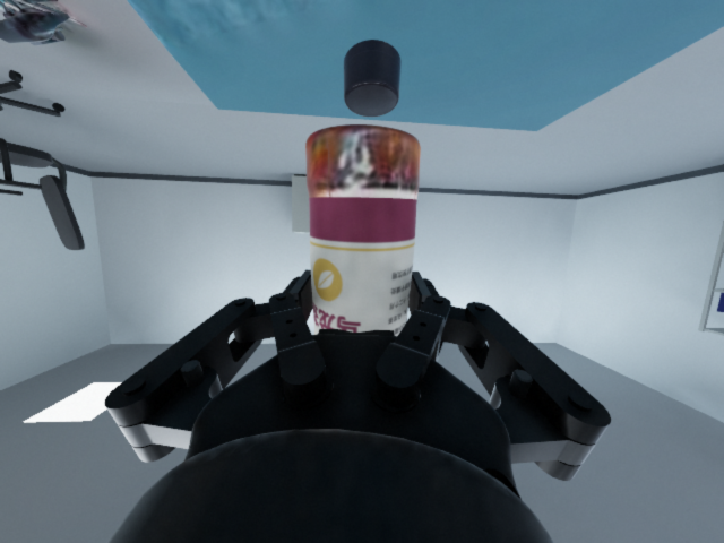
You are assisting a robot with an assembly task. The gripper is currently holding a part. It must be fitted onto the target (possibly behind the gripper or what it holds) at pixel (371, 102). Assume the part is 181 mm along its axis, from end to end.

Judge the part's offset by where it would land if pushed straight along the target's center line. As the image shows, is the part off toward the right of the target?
No
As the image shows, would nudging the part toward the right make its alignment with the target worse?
No
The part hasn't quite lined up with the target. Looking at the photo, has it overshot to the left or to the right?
It has overshot to the left.
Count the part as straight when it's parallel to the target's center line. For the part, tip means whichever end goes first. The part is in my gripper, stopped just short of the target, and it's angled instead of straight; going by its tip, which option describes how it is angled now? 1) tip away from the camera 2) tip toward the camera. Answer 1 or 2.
2
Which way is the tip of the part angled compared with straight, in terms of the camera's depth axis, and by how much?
Toward the camera, 9.6°
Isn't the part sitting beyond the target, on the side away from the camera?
No
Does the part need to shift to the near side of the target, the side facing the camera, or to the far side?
far
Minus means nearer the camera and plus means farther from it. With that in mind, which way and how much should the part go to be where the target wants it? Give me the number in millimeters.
+1.7 mm
